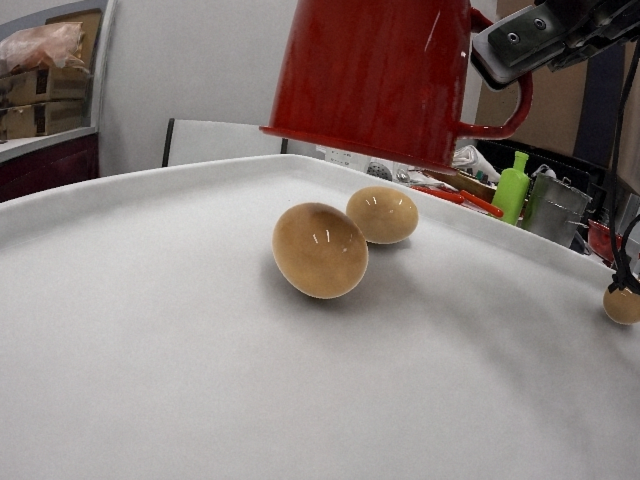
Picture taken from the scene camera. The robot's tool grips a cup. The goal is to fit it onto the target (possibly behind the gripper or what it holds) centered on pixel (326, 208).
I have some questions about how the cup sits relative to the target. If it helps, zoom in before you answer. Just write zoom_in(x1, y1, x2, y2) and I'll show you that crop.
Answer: zoom_in(190, 0, 520, 330)
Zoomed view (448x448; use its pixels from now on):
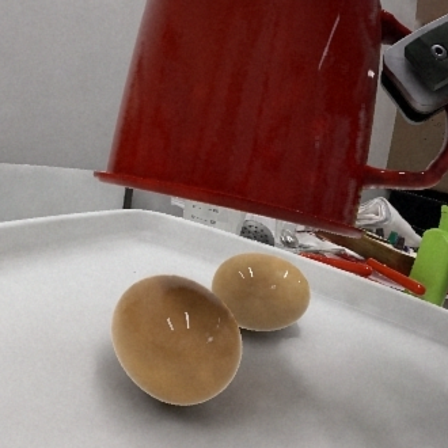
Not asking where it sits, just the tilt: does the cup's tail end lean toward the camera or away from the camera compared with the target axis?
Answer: Away
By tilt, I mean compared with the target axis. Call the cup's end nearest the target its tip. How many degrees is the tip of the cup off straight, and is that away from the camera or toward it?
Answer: 3°, toward the camera
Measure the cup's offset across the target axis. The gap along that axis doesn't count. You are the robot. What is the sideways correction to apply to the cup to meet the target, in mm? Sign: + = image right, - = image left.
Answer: -9.8 mm
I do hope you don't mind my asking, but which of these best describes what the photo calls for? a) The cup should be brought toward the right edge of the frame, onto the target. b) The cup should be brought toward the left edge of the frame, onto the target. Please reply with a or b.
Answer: b
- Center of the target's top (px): [185, 283]
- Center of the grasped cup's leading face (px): [230, 205]
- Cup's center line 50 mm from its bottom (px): [257, 66]
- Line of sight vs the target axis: 73°
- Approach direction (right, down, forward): [-0.17, 0.90, 0.40]
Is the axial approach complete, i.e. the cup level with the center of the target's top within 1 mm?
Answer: No
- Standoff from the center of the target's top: 29.9 mm
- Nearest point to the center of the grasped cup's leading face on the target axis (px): [202, 200]
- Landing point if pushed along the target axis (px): [213, 288]
